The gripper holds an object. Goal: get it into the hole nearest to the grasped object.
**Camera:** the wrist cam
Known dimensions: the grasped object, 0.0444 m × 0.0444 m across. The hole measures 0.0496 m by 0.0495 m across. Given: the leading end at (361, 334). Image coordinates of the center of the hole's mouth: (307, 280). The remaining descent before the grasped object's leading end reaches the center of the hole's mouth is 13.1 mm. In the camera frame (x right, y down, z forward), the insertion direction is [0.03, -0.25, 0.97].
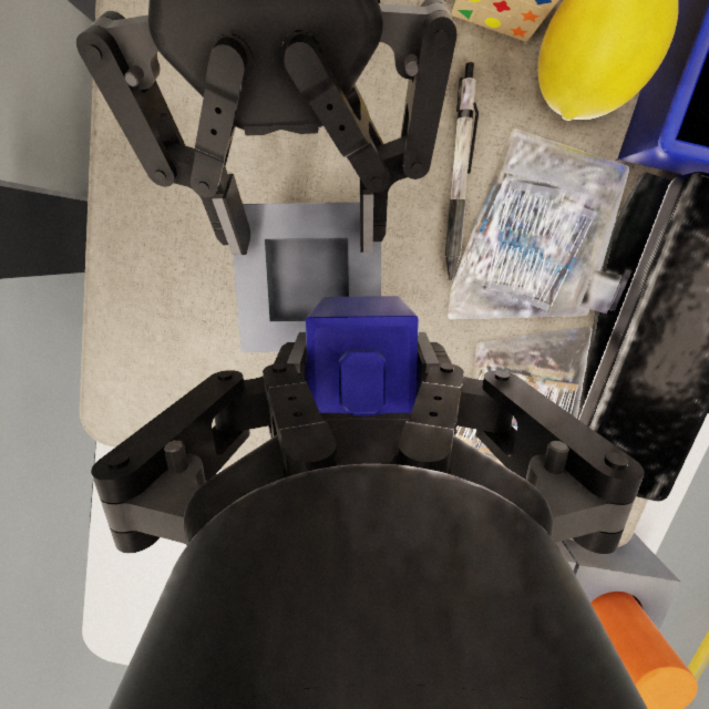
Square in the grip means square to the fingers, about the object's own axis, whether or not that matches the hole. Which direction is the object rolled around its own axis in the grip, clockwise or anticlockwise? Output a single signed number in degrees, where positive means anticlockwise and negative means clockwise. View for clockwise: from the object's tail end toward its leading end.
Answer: +0.8

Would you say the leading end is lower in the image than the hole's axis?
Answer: yes

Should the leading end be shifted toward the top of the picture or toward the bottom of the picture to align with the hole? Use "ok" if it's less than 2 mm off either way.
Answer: up

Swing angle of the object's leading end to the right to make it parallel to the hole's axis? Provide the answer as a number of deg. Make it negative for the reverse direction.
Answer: +0.9

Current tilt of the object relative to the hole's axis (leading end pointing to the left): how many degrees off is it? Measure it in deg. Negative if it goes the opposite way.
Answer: +0.9

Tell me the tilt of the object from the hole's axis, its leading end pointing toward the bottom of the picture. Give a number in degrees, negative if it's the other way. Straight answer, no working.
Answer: +0.4
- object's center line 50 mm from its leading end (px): (362, 354)
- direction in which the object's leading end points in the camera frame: [0.01, -0.24, 0.97]
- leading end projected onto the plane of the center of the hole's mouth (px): (361, 330)
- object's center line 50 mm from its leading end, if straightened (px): (360, 355)
